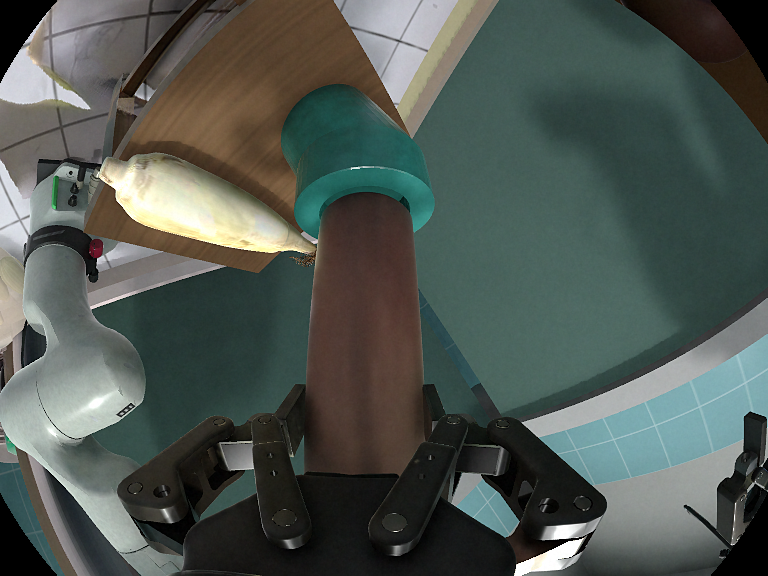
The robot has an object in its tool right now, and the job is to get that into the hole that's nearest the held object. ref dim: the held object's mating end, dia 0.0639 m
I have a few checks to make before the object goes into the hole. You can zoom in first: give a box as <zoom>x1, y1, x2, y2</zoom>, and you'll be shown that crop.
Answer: <zoom>80, 116, 540, 576</zoom>
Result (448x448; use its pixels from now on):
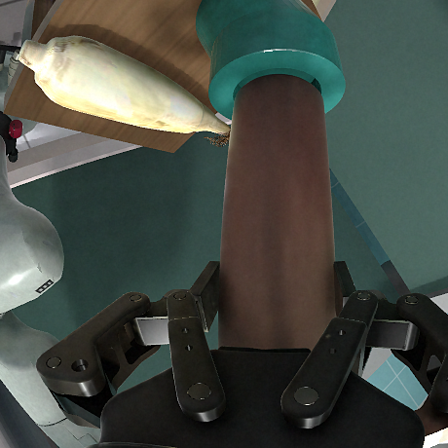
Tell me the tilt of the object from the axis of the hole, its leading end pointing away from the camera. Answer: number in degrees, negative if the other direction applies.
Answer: 7
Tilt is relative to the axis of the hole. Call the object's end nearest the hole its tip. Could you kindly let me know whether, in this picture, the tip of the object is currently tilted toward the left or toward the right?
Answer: The tip is tilted toward the right.
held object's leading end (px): (279, 103)
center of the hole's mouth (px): (277, 96)
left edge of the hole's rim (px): (233, 100)
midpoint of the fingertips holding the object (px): (278, 274)
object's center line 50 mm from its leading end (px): (278, 165)
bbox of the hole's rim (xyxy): [232, 67, 321, 118]
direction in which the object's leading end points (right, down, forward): [-0.02, -0.90, 0.44]
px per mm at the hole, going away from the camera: 0.8
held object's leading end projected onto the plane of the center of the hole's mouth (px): (278, 96)
